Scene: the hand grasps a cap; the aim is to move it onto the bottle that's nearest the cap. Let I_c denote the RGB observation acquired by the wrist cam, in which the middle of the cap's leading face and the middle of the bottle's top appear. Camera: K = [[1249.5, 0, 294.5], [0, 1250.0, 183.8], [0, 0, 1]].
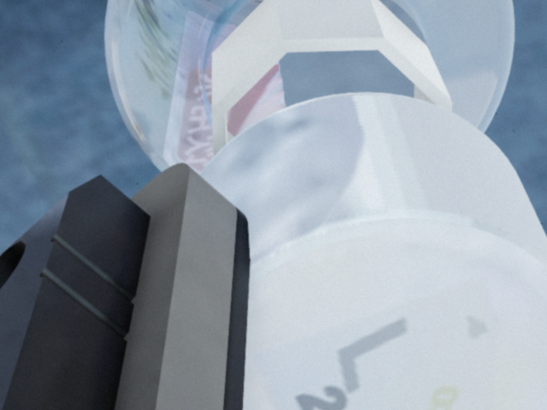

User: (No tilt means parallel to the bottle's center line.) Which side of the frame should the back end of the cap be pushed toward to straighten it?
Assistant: Left

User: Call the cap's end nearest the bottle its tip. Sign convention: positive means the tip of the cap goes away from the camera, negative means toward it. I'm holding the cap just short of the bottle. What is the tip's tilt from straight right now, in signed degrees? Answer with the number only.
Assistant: -6.2

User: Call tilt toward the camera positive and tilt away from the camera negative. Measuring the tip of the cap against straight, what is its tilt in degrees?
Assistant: +6.2°

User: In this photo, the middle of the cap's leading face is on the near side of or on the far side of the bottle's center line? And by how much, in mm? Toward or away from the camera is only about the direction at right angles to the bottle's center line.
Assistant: 0.3 mm to the near side

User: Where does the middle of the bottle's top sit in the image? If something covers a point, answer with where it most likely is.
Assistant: (333, 153)

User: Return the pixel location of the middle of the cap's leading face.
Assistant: (350, 244)

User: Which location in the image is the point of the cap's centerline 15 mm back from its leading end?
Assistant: (374, 346)

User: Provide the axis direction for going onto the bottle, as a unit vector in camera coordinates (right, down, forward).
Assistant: [-0.04, -0.44, 0.90]

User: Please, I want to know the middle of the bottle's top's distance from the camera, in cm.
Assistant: 13.5 cm

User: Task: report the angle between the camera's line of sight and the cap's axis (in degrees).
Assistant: 35.4

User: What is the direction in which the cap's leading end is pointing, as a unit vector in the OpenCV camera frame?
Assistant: [-0.09, -0.52, 0.85]

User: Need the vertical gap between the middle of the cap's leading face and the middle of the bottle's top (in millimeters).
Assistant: 21.0

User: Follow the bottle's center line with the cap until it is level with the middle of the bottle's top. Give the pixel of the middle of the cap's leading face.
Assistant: (334, 150)

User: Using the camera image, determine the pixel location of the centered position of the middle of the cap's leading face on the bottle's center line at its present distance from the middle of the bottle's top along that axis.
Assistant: (350, 246)
